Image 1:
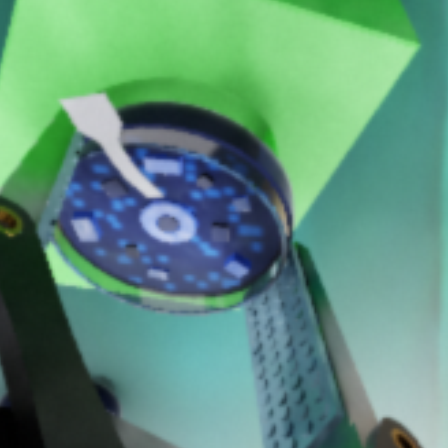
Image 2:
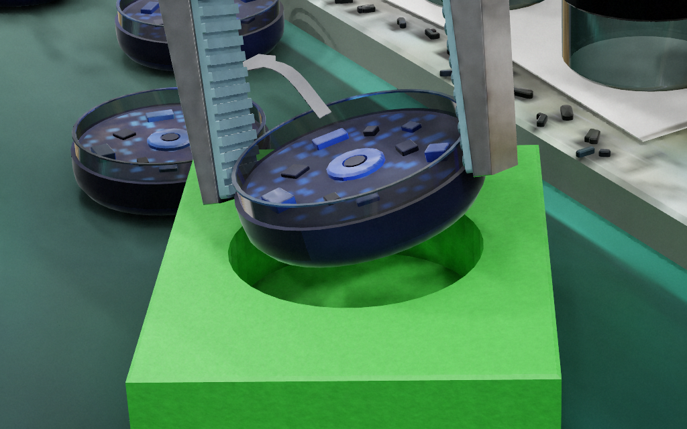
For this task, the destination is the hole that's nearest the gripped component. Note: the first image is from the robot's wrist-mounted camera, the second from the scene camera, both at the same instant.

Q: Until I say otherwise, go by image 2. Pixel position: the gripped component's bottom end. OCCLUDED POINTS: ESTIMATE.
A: [369, 213]

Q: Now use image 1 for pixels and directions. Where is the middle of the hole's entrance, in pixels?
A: [164, 165]

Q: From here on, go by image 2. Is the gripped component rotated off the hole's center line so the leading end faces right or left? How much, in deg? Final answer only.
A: 13° right

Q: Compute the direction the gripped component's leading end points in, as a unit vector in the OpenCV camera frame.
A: [0.26, 0.87, 0.43]

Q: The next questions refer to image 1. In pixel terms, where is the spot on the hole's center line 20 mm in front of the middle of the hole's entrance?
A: [162, 221]

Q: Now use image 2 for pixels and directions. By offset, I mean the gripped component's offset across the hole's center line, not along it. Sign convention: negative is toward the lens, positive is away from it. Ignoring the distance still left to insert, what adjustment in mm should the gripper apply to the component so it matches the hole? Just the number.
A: -3

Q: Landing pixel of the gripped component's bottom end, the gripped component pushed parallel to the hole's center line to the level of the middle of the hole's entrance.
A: [371, 239]

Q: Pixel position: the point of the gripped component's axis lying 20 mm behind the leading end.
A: [350, 145]

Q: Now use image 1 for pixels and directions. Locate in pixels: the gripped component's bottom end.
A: [180, 181]

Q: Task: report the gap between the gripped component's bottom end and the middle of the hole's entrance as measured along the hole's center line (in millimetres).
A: 8

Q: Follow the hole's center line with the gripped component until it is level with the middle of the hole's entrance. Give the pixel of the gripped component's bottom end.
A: [180, 160]

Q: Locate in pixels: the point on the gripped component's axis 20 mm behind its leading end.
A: [164, 237]

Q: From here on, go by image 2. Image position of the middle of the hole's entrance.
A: [355, 245]
